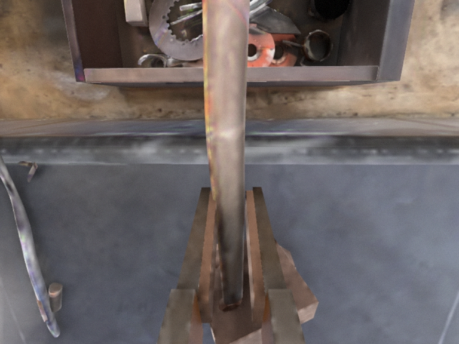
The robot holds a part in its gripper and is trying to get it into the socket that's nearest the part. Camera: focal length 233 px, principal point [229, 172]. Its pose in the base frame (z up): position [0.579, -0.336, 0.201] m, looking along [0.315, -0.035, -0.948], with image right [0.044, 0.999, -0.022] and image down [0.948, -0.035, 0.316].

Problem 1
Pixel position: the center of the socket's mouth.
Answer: [230, 302]

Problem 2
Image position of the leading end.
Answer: [232, 300]

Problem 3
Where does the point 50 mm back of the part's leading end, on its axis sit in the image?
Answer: [231, 222]

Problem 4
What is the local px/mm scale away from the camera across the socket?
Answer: 1.9

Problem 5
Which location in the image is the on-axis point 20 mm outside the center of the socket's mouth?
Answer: [228, 281]

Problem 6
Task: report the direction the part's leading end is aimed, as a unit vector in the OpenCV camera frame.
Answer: [0.02, 0.92, 0.40]

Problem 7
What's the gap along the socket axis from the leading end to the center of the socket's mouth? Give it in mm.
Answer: 2.8 mm

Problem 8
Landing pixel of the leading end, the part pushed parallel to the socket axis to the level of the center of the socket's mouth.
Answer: [233, 303]

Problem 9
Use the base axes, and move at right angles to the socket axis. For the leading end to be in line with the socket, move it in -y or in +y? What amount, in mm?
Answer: -y, 1.6 mm

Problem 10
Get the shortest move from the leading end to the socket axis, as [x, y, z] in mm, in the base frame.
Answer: [-0.1, -1.6, -0.4]

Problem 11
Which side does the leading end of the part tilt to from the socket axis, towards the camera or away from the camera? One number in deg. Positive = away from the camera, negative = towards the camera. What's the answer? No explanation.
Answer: -11

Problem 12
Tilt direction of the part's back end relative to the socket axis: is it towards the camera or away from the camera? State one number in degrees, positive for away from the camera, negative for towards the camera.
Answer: +11

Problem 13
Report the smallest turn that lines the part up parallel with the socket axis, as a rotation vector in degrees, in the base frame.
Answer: [0, 11, 2]
